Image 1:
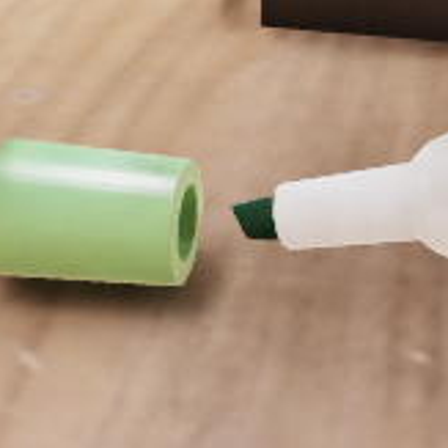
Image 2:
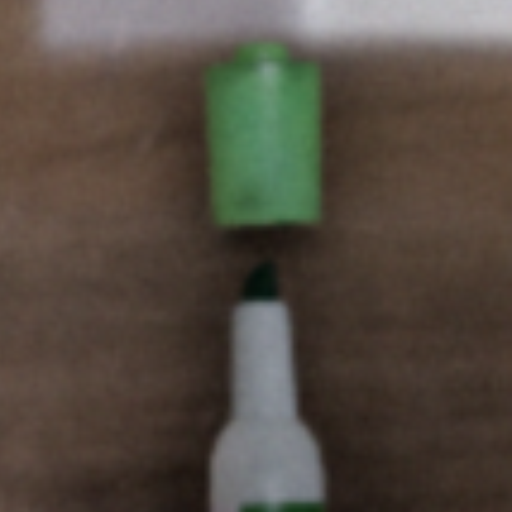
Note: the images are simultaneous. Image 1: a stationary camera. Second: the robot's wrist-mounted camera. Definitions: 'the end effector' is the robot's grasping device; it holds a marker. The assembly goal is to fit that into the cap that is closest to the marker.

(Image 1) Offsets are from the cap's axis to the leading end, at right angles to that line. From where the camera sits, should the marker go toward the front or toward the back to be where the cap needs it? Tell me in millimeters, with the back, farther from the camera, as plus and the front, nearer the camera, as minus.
+1.6 mm
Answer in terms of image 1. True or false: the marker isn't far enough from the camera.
True
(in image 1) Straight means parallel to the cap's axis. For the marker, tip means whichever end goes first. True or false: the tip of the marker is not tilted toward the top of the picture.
True
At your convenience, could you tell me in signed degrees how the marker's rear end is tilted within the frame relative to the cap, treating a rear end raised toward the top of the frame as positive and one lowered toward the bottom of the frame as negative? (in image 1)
+12°
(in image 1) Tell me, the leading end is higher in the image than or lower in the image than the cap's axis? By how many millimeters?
higher, 1.2 mm
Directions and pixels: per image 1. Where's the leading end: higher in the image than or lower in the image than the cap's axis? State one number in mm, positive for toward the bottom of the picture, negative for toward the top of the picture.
-1.2
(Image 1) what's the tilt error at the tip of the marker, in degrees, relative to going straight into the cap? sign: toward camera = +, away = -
-8°
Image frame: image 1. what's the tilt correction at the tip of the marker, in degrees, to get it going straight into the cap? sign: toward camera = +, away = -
+8°
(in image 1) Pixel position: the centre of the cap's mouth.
(187, 222)
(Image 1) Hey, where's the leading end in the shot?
(230, 216)
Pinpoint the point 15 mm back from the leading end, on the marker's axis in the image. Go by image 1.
(350, 202)
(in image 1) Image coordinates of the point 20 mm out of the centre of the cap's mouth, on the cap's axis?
(348, 237)
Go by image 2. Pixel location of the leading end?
(264, 261)
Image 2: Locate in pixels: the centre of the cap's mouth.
(267, 223)
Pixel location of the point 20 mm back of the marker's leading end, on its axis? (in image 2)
(269, 398)
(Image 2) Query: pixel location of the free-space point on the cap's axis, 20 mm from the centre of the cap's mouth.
(272, 358)
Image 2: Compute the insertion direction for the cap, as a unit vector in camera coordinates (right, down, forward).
[-0.03, -0.97, -0.24]
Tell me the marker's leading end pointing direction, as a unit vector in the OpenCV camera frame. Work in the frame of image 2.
[-0.04, -1.00, 0.00]
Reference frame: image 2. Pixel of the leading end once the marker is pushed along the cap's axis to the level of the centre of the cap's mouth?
(262, 223)
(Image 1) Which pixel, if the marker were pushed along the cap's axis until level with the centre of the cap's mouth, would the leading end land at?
(185, 212)
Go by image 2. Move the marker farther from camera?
Yes
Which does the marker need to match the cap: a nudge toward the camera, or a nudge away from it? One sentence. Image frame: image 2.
It needs a nudge away from the camera.
